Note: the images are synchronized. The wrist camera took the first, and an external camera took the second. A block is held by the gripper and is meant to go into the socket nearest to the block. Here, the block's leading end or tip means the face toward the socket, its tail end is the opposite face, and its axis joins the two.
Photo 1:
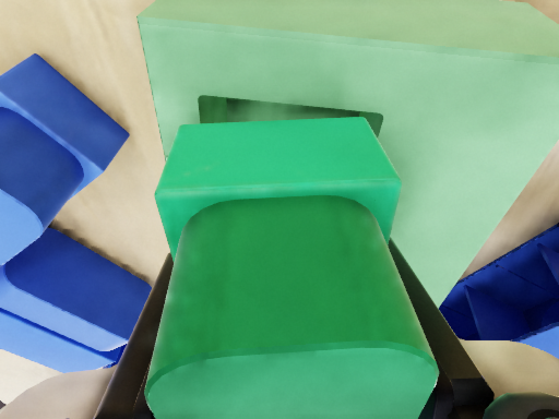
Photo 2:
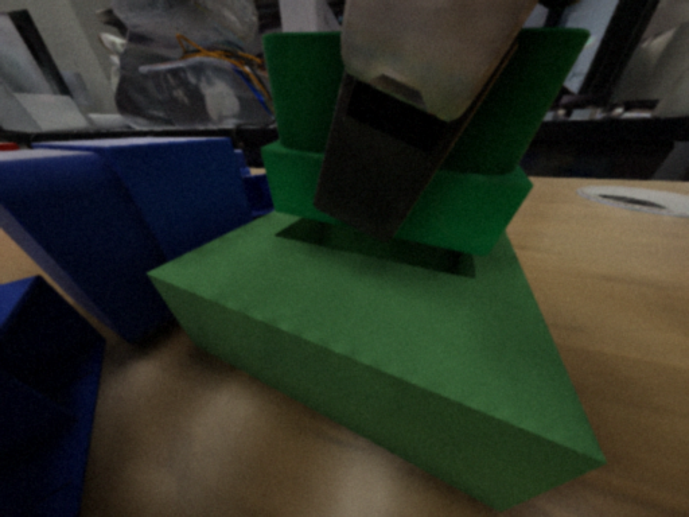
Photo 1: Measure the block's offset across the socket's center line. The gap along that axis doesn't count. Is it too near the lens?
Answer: Yes
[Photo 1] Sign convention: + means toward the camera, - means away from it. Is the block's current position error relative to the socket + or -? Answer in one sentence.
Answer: The error is +.
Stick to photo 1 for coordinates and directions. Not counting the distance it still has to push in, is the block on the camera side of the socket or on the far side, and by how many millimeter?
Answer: On the camera side, 2.0 mm.
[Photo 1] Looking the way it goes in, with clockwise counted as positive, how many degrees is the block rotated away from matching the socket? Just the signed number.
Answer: -5
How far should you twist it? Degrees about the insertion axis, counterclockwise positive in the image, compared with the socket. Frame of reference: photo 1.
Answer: -5
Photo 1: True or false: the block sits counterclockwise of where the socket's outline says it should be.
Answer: True.
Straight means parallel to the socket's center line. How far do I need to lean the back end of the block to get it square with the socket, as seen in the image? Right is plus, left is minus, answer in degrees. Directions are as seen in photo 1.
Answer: -8°
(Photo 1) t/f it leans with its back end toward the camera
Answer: true
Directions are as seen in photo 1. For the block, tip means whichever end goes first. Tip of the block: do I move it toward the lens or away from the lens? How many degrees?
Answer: Toward the lens, 6°
